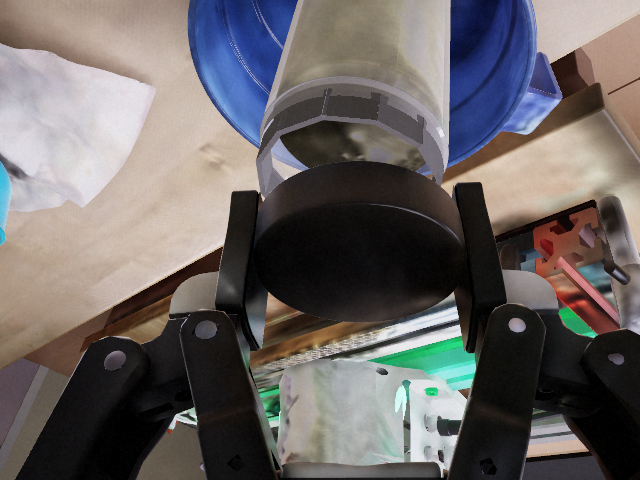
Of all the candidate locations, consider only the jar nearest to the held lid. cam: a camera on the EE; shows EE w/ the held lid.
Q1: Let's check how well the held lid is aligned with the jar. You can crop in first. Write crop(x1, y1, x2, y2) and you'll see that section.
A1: crop(150, 0, 540, 390)
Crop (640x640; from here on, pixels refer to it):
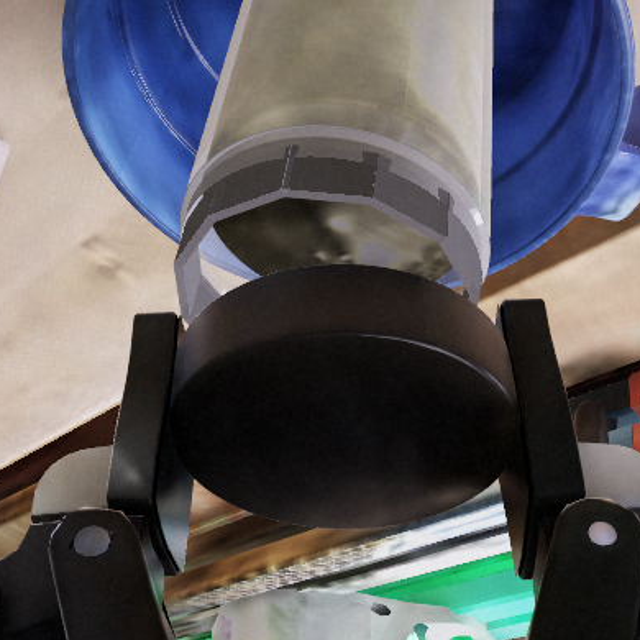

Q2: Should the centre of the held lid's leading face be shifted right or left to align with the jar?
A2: left

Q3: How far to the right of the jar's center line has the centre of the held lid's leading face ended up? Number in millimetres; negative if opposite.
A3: 4
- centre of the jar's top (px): (323, 306)
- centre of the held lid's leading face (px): (341, 378)

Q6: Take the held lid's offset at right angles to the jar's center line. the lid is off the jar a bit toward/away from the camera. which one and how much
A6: away, 11 mm
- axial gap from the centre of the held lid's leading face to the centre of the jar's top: 4 mm

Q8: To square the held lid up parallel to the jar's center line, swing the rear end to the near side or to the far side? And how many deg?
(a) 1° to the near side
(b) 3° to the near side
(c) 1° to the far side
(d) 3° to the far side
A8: d

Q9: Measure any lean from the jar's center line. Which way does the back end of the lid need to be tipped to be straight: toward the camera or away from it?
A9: The back end needs to be tipped away from the camera.
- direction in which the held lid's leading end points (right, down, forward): [0.02, -0.78, 0.62]

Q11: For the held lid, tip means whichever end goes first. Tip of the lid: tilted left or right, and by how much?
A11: Left by 7°
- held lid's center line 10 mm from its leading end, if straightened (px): (333, 430)
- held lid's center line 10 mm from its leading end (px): (342, 429)
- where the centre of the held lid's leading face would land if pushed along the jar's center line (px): (344, 357)
